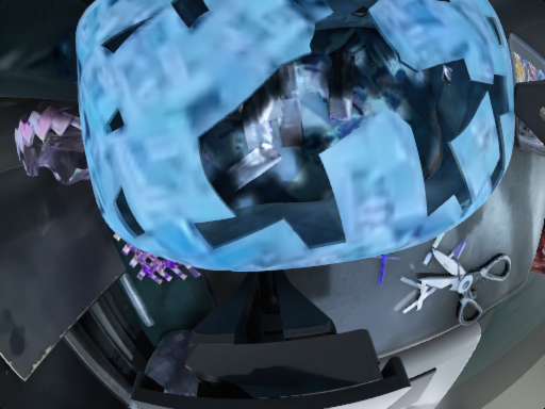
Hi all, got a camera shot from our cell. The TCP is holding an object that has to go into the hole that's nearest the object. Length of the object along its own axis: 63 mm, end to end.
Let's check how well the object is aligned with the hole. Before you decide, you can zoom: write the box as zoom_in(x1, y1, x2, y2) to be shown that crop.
zoom_in(230, 250, 340, 360)
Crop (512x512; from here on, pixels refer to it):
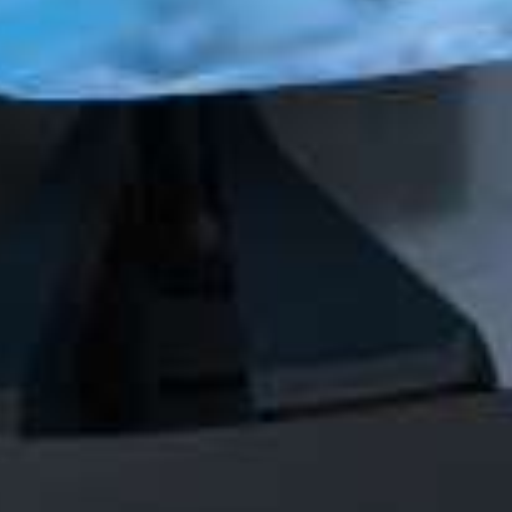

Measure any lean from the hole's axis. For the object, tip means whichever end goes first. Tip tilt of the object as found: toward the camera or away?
As found, the tip is tilted 20° toward the camera.

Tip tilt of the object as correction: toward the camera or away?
As correction, the tip should be tilted 20° away from the camera.

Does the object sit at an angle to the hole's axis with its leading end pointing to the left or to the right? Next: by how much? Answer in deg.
Left, 2 degrees

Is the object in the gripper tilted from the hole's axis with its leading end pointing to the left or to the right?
Left

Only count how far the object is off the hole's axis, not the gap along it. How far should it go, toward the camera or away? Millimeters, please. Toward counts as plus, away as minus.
+10.3 mm

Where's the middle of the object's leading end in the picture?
x=199, y=298

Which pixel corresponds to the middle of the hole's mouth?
x=212, y=384

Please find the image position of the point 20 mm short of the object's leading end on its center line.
x=184, y=176

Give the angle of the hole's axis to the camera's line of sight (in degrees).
43 degrees

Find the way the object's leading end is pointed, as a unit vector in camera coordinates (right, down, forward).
[0.11, 0.99, -0.07]

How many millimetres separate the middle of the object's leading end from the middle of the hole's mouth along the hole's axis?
8.7 mm

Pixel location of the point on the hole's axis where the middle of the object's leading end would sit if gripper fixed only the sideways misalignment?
x=205, y=345

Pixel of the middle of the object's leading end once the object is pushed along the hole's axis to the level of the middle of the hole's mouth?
x=206, y=337
